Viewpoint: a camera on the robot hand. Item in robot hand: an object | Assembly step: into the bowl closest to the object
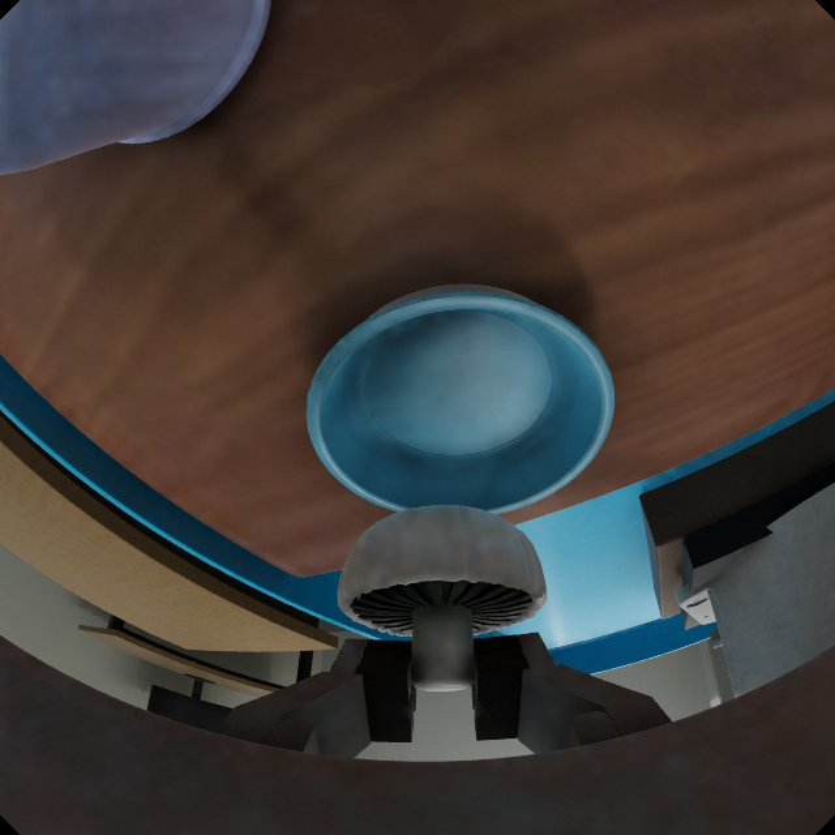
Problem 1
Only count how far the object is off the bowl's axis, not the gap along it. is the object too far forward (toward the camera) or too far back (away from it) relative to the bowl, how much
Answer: too far back, 17.7 mm
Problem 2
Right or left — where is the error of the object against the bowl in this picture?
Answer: Left
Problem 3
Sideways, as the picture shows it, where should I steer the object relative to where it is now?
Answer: Further right
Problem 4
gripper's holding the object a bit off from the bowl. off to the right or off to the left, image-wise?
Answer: to the left
